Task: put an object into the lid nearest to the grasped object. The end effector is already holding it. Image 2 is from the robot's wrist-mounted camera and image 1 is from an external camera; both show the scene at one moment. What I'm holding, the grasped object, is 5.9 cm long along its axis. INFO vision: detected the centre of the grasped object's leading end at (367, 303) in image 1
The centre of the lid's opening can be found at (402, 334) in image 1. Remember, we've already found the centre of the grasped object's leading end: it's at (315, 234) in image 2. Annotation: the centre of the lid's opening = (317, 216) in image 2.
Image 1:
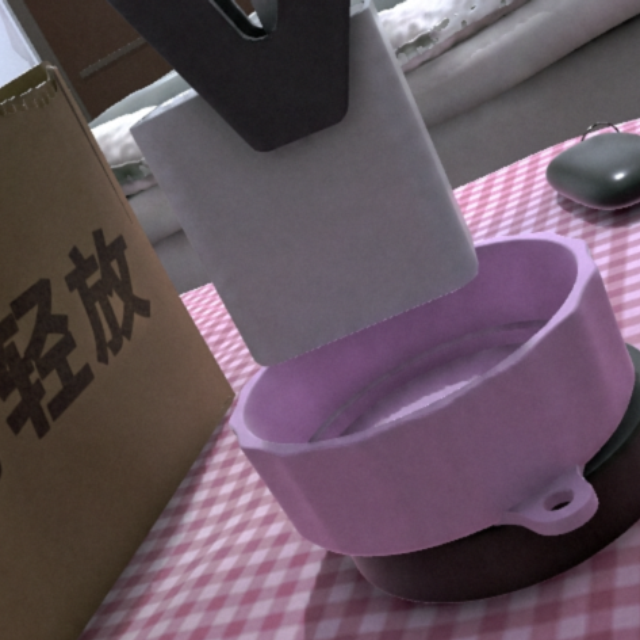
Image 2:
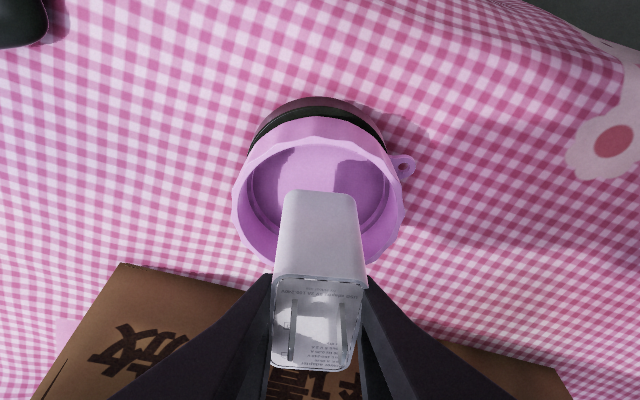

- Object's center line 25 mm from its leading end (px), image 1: (304, 171)
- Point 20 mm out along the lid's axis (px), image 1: (352, 233)
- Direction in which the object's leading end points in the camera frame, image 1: [0.44, 0.82, 0.36]
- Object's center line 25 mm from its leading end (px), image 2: (314, 281)
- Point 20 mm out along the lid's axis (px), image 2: (316, 249)
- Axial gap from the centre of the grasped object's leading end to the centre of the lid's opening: 7.7 mm
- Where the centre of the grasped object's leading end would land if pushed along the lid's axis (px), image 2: (315, 222)
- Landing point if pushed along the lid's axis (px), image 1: (386, 340)
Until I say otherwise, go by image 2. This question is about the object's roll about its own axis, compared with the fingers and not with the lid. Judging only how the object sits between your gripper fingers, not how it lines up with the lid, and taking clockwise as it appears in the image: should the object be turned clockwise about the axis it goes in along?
No
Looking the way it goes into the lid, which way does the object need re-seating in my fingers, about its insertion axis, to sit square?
Counterclockwise
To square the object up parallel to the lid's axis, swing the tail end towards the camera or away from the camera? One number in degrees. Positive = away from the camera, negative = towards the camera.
1
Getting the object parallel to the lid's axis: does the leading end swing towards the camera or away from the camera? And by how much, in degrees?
1° towards
